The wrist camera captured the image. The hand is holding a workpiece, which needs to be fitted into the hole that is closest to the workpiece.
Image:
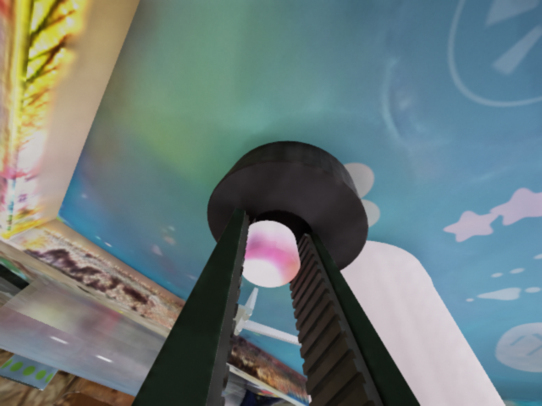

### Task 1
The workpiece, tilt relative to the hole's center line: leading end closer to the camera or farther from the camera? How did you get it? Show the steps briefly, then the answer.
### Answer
Leading end at (268, 243)
10 mm back along its center line: (268, 258)
If it were straight, that would be at (264, 259)
The difference has a component of 1.8 px closer to the camera
At about 1.4 px/mm, that's 1.8 / 1.4 = 1.3 mm
Its rear end leans asin(1.3 / 10) = 7° that way, so its leading end points farther from the camera
So: Farther

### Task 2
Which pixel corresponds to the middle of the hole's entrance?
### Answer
(281, 235)

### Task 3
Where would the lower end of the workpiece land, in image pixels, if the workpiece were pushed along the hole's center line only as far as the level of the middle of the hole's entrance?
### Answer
(271, 234)
